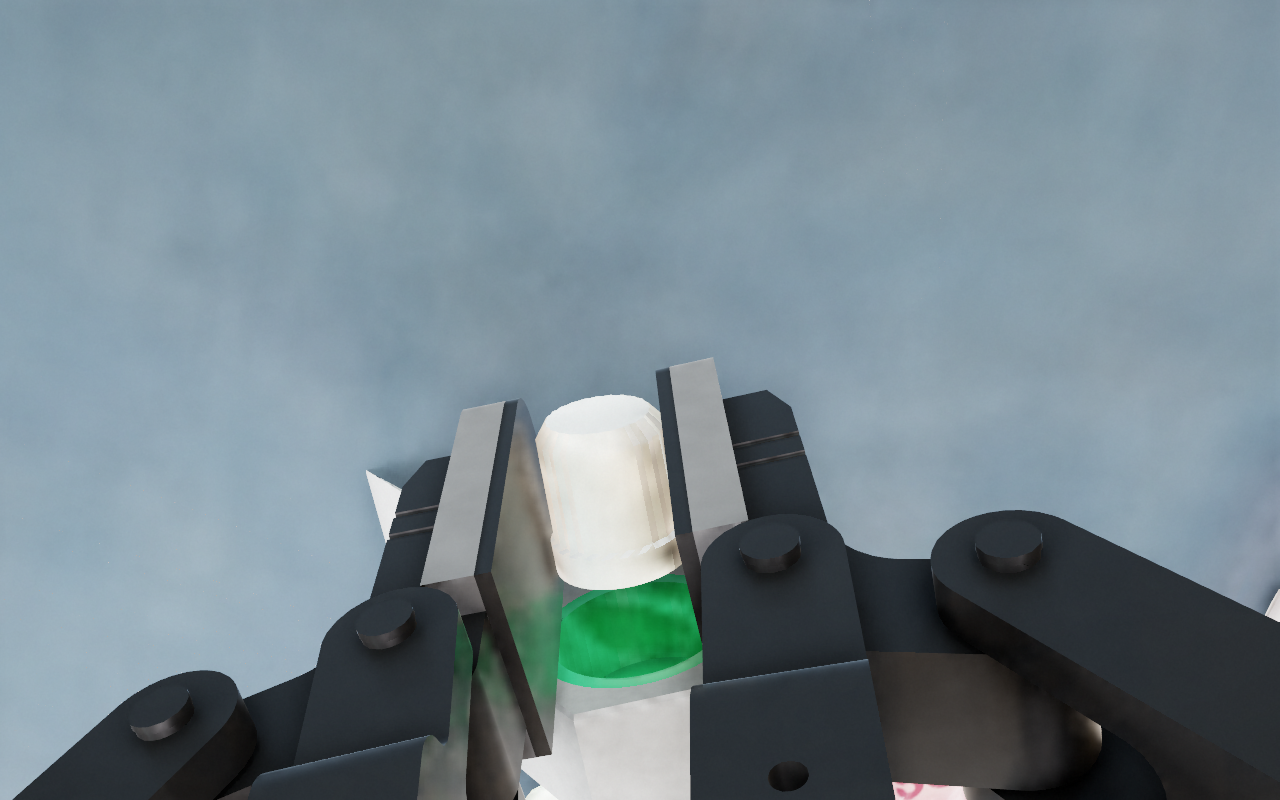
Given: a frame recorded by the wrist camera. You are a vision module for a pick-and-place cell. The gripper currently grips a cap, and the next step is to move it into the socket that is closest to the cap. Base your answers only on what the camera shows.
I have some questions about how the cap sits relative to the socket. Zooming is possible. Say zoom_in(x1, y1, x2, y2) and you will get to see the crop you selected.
zoom_in(340, 330, 810, 800)
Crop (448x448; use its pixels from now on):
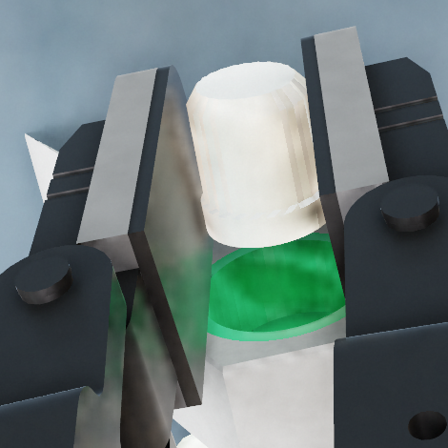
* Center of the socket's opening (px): [284, 283]
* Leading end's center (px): [272, 215]
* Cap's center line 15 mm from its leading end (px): [250, 101]
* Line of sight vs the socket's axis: 59 degrees
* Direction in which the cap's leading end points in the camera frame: [0.17, 0.93, 0.34]
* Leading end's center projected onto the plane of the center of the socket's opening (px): [282, 265]
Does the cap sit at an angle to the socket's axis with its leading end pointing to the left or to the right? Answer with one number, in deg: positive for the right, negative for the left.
-1
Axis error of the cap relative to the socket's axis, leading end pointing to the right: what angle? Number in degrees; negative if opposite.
-1
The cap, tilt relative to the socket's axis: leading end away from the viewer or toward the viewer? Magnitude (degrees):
Toward, 1 degree
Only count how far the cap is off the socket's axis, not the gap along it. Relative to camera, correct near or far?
Near
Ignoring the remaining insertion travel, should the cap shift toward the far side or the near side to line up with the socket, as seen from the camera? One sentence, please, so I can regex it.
It should shift toward the near side.
